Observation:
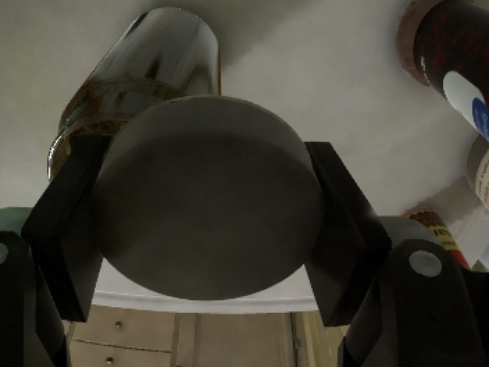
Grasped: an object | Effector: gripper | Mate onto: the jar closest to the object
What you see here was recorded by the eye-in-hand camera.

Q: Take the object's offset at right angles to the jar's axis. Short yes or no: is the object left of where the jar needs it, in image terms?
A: No
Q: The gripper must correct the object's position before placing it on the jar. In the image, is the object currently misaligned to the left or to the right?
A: To the right
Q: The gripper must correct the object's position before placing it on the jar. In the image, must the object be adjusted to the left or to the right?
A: To the left
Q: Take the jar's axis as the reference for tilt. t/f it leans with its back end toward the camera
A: true
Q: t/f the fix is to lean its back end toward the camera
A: false
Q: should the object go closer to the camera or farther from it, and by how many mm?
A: farther from the camera, 5.6 mm
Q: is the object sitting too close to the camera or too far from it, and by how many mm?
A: too close to the camera, 5.6 mm
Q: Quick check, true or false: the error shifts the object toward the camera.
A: True
